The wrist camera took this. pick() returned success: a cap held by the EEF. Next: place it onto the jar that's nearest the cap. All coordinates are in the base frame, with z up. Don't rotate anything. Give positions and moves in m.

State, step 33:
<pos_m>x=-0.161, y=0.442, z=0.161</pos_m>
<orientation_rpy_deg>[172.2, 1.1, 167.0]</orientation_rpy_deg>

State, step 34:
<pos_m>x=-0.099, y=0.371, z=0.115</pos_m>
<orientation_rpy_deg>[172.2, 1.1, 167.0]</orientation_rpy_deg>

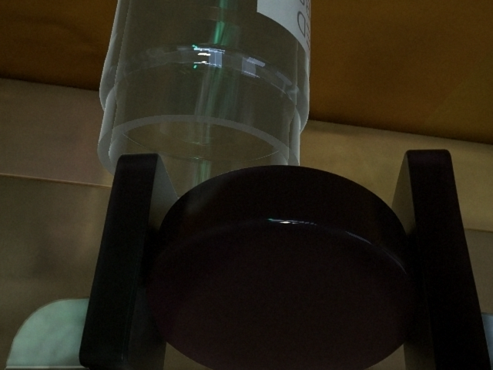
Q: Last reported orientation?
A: [172.2, 1.1, 167.0]

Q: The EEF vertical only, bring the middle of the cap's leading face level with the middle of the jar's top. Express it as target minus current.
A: x=0.000, y=0.000, z=-0.018

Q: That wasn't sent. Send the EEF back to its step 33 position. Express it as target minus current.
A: x=-0.062, y=0.071, z=0.046
